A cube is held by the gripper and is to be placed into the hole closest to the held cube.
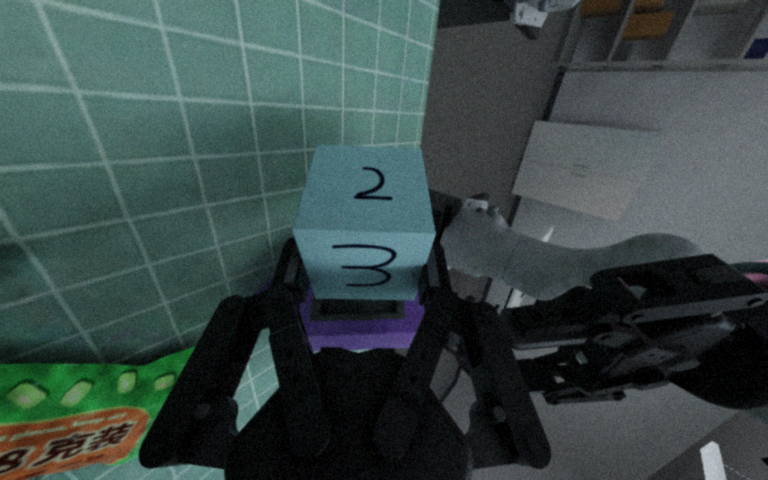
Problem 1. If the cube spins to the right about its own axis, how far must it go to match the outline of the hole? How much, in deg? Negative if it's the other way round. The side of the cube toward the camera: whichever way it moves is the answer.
+2

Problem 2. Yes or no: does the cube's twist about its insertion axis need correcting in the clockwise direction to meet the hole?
No

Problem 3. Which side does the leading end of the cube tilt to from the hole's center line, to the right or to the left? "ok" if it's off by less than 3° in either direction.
ok

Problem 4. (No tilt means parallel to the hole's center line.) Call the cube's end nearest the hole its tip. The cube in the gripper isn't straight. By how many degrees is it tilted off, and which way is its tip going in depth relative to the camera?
2°, tip away from the camera

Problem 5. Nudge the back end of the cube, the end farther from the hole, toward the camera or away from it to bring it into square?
Away from it

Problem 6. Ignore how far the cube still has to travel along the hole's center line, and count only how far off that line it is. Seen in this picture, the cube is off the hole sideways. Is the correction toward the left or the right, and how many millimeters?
Toward the left, 8 mm

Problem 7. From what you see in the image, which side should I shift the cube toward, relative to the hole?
The left

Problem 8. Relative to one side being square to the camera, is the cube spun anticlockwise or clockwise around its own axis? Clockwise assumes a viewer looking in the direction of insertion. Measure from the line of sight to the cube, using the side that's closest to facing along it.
clockwise

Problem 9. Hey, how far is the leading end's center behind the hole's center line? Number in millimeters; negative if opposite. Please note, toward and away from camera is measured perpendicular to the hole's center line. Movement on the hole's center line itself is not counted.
-15
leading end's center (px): (367, 256)
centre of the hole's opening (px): (358, 276)
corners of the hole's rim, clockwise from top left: (326, 245), (392, 245), (398, 312), (316, 314)
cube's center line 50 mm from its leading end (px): (367, 207)
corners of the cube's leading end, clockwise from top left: (329, 220), (407, 222), (414, 300), (315, 298)
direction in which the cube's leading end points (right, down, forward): [-0.05, 0.62, 0.78]
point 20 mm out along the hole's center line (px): (357, 263)
